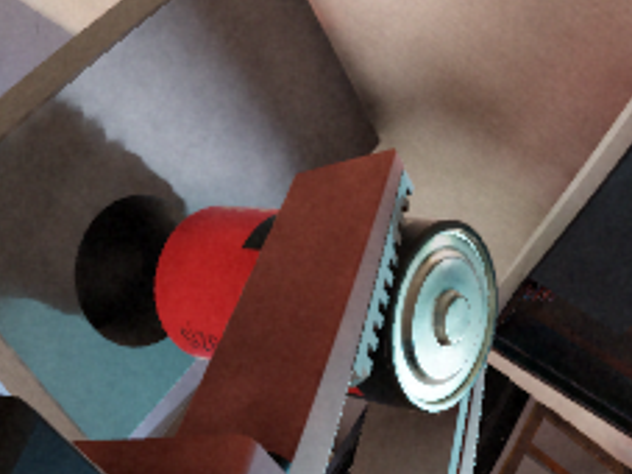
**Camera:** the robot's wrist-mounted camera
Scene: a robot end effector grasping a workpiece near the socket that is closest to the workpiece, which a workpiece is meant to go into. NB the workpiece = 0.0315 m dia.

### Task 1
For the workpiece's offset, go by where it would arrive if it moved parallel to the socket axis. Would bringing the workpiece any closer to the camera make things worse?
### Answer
No
